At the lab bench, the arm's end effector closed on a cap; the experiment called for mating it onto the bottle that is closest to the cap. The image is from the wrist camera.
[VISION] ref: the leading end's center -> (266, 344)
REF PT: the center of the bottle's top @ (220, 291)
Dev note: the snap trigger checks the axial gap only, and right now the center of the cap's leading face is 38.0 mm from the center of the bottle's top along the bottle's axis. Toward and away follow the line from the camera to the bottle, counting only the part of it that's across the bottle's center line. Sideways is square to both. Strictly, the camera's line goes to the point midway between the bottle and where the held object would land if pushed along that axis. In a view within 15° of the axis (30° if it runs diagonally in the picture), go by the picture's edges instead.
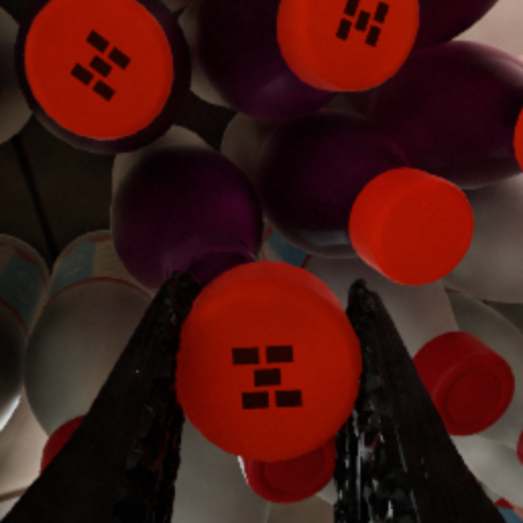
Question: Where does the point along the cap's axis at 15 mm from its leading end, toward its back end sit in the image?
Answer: (267, 374)
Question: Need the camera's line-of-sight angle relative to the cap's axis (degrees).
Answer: 18 degrees
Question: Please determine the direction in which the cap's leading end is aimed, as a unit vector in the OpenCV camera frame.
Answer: [0.02, -0.15, 0.99]
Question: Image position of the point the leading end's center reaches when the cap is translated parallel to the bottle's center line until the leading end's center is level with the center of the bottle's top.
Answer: (226, 272)
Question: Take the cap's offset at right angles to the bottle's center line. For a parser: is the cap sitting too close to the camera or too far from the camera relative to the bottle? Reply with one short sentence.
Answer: It is too close to the camera.
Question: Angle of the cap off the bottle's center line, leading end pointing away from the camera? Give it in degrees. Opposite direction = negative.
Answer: 15
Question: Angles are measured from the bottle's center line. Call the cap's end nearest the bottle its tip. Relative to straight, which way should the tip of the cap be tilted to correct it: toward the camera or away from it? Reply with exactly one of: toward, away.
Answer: toward
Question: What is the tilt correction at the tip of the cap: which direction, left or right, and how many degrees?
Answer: Left, 9°
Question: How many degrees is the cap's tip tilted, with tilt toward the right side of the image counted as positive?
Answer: 9°
